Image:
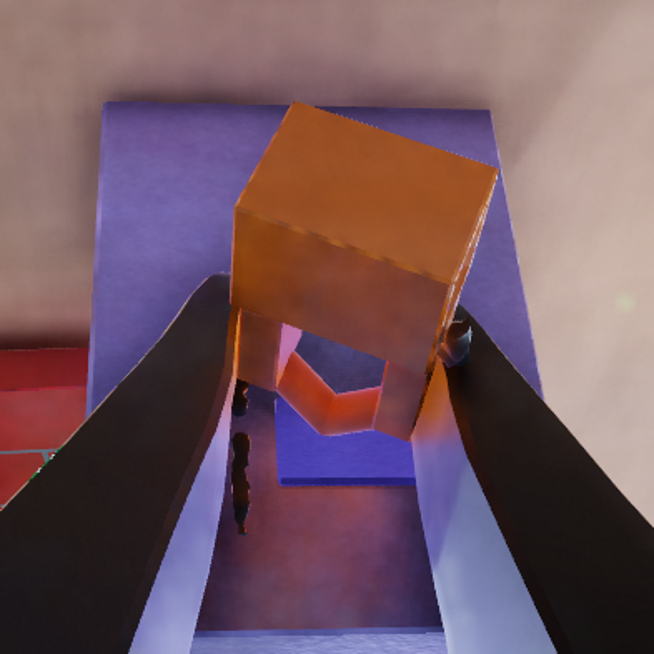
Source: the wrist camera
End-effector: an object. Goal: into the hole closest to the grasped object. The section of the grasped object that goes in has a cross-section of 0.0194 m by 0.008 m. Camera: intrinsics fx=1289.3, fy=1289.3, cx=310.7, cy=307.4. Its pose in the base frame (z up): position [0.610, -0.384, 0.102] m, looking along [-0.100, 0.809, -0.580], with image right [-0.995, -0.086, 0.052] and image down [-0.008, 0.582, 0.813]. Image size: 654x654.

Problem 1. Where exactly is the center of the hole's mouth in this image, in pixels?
[377, 440]
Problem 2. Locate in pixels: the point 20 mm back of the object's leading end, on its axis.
[346, 320]
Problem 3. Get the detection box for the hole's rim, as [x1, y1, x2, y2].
[274, 397, 483, 486]
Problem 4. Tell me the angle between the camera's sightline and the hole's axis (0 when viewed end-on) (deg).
30.8
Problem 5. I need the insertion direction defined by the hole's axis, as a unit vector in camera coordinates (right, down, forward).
[-0.09, 0.58, 0.81]
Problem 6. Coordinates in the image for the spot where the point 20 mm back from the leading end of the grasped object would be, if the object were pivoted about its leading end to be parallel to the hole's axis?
[347, 320]
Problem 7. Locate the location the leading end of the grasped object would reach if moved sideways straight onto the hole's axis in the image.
[379, 431]
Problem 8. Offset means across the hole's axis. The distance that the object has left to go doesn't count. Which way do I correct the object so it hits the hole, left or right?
right
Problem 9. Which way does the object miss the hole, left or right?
left
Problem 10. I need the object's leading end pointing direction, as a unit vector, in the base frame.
[-0.01, 1.00, 0.00]
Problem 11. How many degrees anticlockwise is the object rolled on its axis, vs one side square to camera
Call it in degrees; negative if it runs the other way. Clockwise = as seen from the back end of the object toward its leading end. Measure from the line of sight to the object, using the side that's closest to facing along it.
-11.9
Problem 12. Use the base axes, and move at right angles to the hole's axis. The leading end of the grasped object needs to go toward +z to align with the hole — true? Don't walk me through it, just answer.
yes
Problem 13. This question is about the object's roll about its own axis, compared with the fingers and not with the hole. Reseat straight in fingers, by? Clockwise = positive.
-18.9°
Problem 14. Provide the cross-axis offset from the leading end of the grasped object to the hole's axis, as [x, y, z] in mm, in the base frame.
[-5.7, 0.0, 0.9]
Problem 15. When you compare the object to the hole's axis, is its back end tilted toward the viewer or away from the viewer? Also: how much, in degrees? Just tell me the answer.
0.0 degrees
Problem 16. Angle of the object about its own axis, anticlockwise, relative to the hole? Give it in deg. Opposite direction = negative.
-24.1
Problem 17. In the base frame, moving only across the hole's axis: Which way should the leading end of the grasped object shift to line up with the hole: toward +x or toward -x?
-x
